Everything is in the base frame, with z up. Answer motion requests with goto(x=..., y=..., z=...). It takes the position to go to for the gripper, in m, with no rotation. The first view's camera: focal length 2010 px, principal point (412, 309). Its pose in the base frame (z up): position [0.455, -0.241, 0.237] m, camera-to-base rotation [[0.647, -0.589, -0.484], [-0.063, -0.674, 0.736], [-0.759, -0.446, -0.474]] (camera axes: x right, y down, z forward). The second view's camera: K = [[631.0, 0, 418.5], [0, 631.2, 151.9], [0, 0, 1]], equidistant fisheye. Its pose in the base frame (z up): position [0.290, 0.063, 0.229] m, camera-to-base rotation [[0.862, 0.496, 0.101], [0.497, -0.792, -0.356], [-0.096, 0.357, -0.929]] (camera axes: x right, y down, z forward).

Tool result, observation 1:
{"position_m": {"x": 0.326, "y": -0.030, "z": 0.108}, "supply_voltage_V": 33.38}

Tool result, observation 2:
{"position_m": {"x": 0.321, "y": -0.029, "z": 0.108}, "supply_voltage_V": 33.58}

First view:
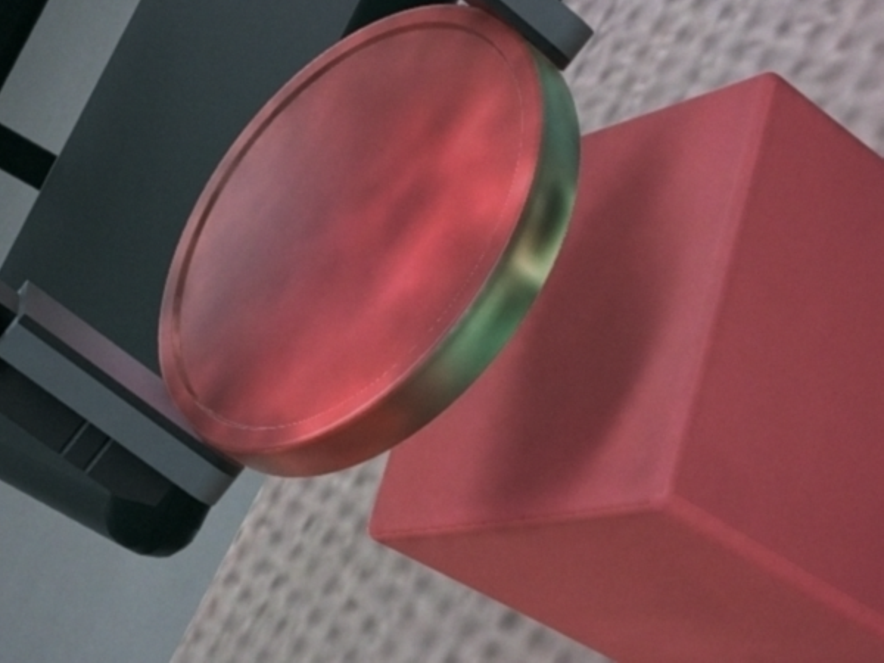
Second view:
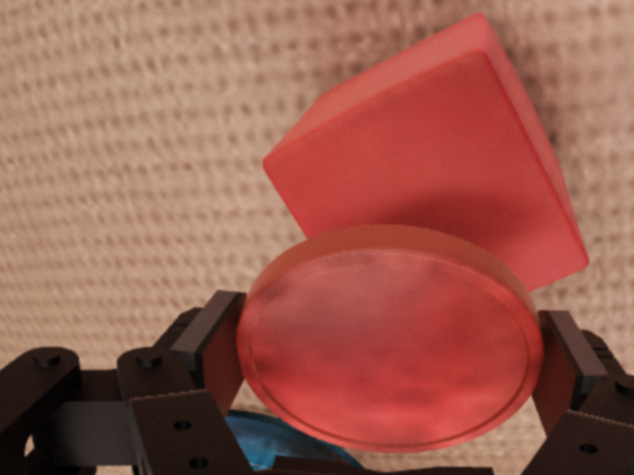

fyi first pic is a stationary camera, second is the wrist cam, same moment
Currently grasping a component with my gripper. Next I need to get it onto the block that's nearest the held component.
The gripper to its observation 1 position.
goto(x=0.326, y=-0.030, z=0.108)
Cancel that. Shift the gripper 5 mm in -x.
goto(x=0.316, y=-0.029, z=0.108)
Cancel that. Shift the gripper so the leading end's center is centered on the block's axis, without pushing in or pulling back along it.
goto(x=0.318, y=-0.014, z=0.108)
